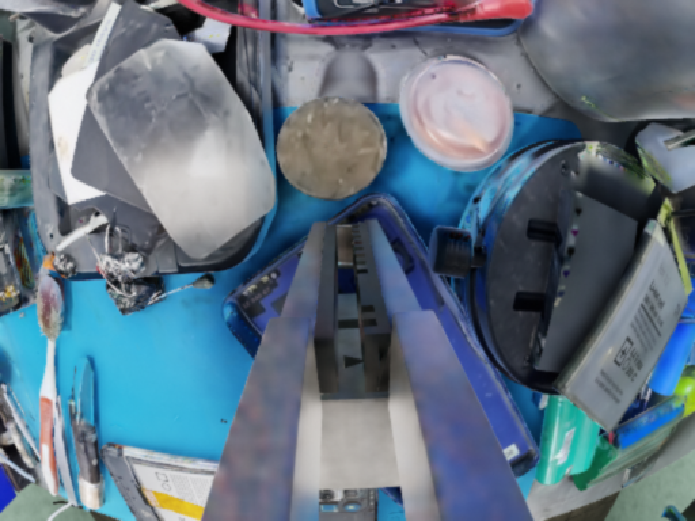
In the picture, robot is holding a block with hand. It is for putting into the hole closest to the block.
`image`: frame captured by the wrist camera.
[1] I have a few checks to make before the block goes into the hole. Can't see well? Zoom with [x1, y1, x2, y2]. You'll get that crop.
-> [250, 180, 430, 360]
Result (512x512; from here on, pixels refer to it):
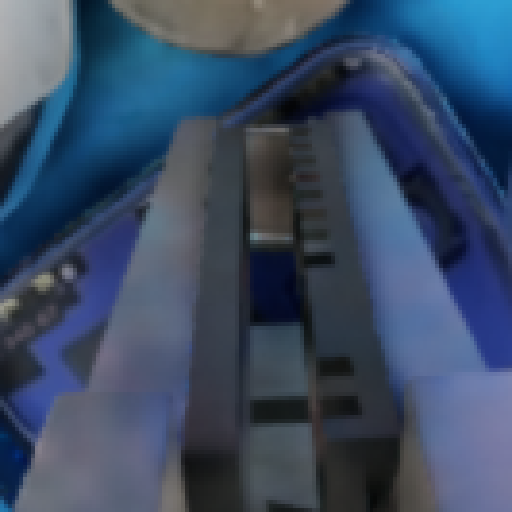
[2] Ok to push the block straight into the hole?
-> Not yet. Twist the block 7° counterclockwise, as seen from its back end. Then guide it straight in.
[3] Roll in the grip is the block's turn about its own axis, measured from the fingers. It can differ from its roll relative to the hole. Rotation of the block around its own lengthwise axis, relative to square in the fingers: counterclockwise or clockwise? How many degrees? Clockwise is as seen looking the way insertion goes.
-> Can't tell exactly from this view: somewhere between 26° clockwise and 4° counterclockwise. I'd look again from closer, or from another side.
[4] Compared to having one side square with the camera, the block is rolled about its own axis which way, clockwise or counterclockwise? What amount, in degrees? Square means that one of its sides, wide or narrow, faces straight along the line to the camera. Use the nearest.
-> Can't tell exactly from this view: probably between 13° clockwise and 16° counterclockwise. A closer look or another angle would help.
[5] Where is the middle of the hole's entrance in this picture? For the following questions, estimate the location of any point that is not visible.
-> (284, 410)
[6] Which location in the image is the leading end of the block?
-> (276, 250)
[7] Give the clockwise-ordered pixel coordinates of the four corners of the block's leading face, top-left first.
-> (248, 247), (308, 246), (305, 253), (243, 254)
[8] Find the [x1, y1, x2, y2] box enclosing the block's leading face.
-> [243, 246, 308, 254]
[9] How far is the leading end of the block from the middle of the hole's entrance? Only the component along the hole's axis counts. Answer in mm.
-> 17 mm
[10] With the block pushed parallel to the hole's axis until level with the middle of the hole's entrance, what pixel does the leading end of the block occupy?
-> (282, 407)
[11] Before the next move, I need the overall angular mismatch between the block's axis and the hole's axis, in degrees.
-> 1
